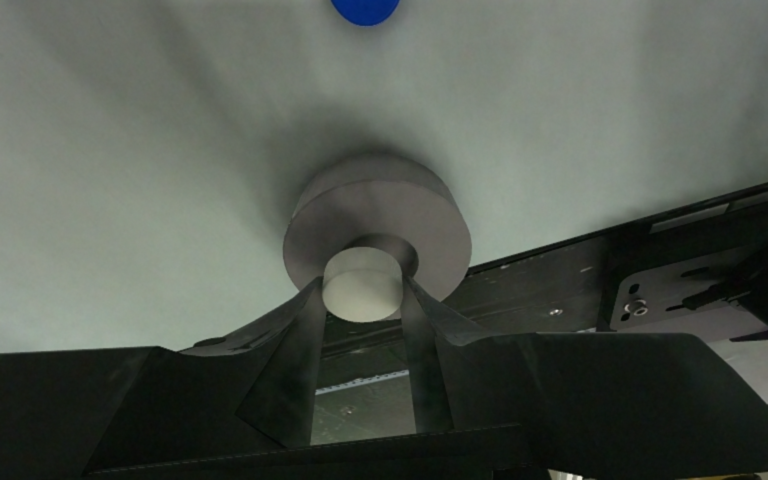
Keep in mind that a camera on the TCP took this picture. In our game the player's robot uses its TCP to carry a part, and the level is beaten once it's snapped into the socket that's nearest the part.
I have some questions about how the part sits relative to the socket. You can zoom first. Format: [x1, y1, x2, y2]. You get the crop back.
[290, 190, 470, 370]
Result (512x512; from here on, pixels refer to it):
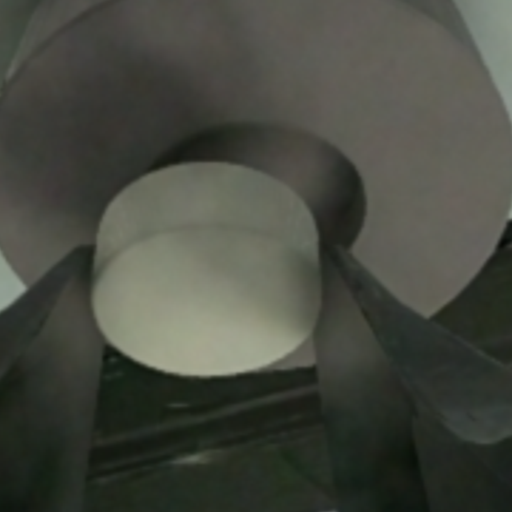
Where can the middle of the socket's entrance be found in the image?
(251, 213)
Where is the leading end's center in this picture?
(208, 245)
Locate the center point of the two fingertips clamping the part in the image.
(207, 243)
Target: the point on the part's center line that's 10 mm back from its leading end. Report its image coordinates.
(207, 284)
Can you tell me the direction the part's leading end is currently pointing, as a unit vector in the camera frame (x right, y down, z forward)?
[-0.04, -0.61, 0.79]
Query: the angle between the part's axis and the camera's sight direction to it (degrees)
46
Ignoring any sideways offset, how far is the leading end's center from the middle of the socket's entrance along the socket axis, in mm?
7.1 mm
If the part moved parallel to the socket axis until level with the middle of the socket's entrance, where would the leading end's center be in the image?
(209, 220)
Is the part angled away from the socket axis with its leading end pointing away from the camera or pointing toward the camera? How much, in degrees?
0°
